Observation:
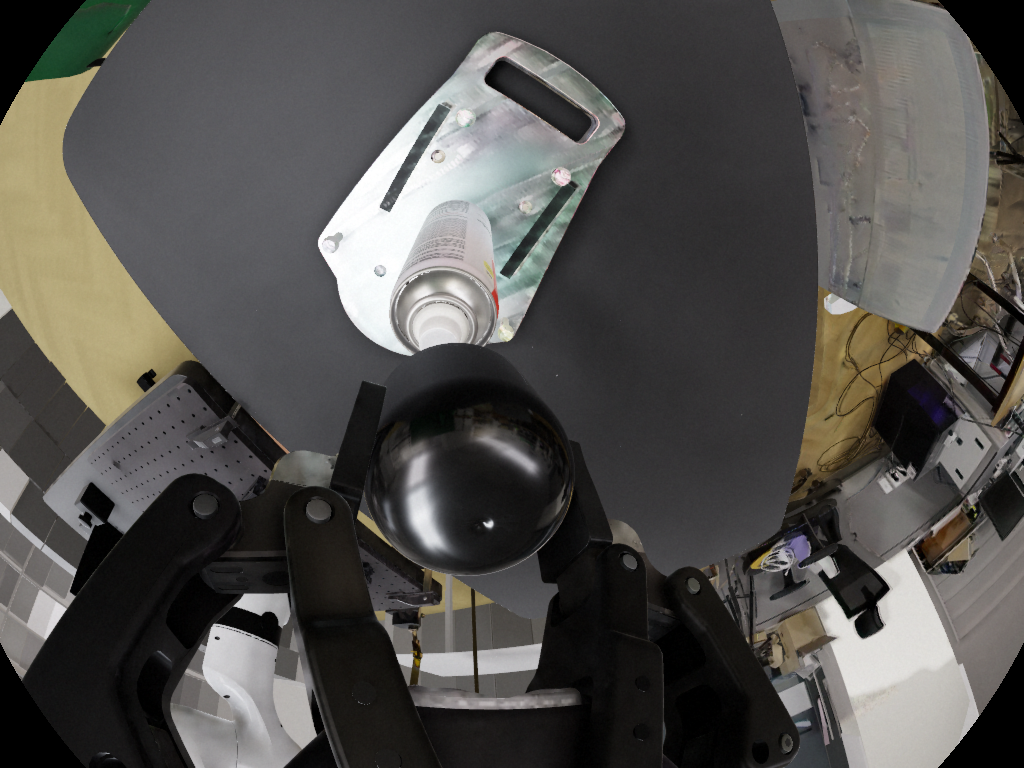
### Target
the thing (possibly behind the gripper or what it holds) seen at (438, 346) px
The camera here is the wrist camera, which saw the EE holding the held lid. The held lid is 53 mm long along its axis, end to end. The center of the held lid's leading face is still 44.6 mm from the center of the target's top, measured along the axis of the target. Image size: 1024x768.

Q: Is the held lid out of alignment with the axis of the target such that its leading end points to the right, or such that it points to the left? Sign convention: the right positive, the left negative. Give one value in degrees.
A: -6
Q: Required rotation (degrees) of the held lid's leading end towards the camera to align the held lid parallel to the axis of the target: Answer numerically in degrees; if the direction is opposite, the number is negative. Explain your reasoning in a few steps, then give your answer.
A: If it were straight, the held lid would be seen about 44° from end-on
It's seen about 24° from end-on
Its rear end leans 44 - 24 = 20° nearer to the camera, so its leading end points further from the camera
Answer: 20
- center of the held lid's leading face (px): (455, 423)
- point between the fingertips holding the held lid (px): (463, 433)
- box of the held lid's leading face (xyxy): [373, 343, 534, 491]
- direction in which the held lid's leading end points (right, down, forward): [-0.23, -0.31, 0.92]
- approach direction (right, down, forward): [-0.08, -0.62, 0.78]
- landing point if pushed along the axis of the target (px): (459, 347)
